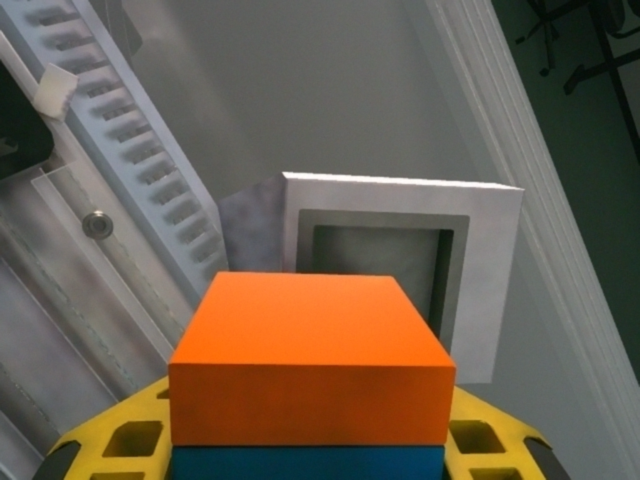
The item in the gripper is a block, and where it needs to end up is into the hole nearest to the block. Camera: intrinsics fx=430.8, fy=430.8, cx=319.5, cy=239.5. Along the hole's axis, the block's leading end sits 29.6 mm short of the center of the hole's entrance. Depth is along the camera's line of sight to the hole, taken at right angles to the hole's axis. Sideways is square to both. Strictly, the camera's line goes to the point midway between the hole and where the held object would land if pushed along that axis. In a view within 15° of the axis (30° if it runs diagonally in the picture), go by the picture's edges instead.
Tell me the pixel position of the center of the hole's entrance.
[379, 295]
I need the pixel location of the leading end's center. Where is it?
[303, 353]
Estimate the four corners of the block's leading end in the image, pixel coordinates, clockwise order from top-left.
[217, 270], [393, 275], [379, 426], [218, 426]
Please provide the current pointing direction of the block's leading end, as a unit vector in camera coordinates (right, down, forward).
[-0.06, -0.24, 0.97]
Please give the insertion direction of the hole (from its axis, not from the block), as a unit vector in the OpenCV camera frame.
[-0.15, -0.24, 0.96]
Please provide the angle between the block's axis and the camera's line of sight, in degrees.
28°
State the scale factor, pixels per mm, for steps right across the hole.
2.5
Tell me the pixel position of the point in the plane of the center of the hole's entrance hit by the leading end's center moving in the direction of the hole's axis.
[294, 316]
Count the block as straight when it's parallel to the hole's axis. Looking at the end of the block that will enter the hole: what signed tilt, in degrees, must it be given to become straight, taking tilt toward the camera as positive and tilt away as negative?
2°
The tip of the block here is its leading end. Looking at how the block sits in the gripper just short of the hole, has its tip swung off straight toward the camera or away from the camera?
Its tip has swung 2° away from the camera.
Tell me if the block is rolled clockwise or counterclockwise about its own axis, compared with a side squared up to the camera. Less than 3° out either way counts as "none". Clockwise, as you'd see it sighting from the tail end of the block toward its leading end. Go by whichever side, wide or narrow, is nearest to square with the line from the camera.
Clockwise
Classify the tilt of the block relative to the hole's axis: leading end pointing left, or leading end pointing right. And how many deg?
Right, 4°
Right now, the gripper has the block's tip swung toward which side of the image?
Right
